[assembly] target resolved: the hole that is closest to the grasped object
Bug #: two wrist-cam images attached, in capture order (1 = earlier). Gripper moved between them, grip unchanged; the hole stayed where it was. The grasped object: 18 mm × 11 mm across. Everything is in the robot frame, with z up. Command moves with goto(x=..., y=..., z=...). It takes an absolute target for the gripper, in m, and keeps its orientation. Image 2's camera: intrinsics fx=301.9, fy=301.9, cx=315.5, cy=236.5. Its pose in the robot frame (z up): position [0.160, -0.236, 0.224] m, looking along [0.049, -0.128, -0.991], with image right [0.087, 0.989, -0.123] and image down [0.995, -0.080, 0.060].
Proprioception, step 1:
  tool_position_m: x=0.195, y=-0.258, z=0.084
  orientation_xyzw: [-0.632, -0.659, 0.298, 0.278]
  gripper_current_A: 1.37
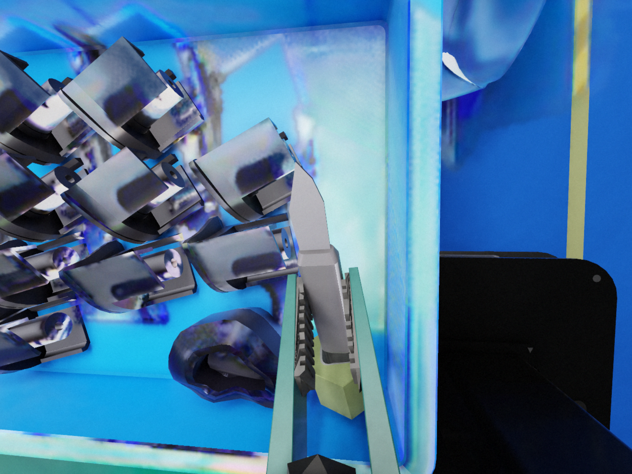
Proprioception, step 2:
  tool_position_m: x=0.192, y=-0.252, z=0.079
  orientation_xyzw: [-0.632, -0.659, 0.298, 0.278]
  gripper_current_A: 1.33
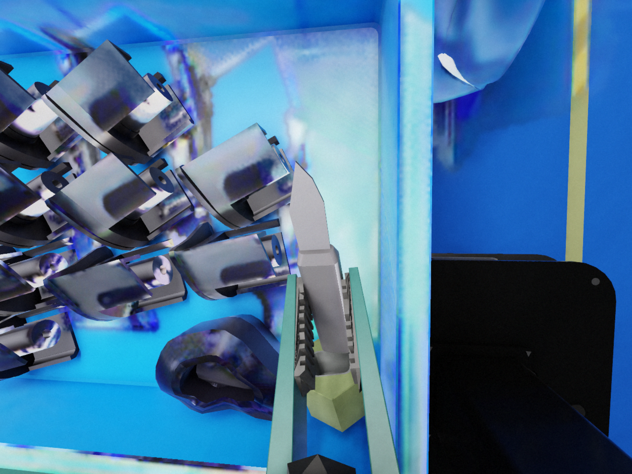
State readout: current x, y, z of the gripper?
x=0.192, y=-0.252, z=0.079
